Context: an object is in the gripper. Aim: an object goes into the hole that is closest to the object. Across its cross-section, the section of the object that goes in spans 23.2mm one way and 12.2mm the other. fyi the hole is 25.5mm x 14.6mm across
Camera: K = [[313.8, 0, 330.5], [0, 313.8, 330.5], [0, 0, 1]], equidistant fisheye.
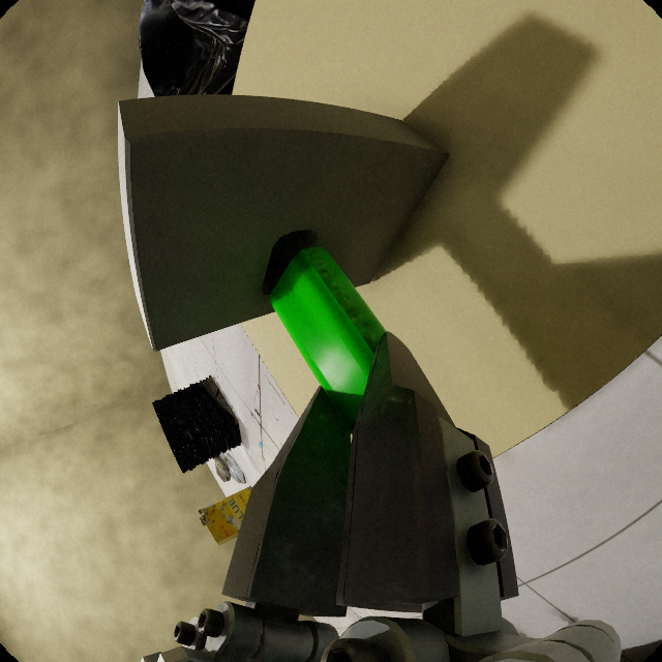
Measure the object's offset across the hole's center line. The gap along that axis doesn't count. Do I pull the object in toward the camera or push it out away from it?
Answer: Pull it in toward the camera, 2 mm.
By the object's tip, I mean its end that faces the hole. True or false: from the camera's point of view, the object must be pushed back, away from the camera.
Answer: False
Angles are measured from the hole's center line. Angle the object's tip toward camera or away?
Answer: away
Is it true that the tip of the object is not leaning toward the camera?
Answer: No
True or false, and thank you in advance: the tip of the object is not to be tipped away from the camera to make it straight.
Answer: False
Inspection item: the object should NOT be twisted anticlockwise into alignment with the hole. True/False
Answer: False
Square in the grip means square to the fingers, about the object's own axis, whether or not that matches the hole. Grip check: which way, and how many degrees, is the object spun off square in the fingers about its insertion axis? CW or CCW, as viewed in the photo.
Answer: CCW 11°
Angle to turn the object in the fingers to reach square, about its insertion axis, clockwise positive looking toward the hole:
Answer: +11°
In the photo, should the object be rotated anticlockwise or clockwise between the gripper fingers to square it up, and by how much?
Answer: It should be rotated 11° clockwise between the fingers.
